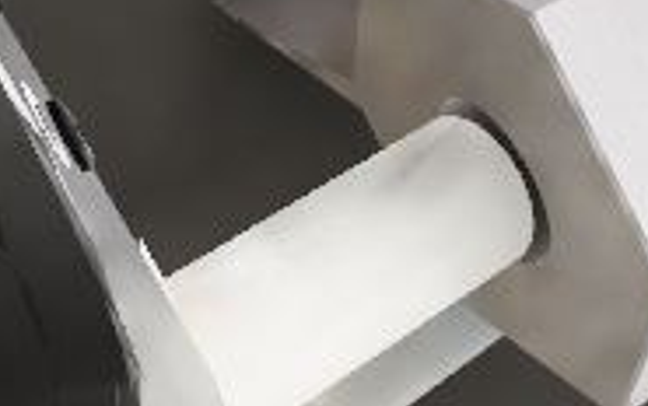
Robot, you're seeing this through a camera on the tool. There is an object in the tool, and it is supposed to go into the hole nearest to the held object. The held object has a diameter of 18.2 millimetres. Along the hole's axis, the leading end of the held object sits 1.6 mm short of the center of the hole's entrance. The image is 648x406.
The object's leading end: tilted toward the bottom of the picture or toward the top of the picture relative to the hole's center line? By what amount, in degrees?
2.1 deg up

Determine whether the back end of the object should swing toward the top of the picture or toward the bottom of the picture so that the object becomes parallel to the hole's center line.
up

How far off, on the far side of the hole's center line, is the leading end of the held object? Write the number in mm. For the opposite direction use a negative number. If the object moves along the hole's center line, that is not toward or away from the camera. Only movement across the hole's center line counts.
1

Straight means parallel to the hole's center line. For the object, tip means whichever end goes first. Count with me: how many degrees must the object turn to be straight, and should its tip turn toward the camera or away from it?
9.5 degrees, toward the camera.
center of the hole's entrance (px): (493, 183)
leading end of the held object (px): (478, 188)
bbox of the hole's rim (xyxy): [438, 98, 550, 264]
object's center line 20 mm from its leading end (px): (343, 273)
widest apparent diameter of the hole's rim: 188 px
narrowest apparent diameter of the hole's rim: 72 px
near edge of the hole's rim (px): (526, 164)
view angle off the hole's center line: 67.2 deg
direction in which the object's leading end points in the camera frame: [0.67, -0.48, 0.57]
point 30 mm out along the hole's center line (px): (267, 312)
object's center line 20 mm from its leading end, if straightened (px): (330, 273)
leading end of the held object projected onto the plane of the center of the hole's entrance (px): (489, 181)
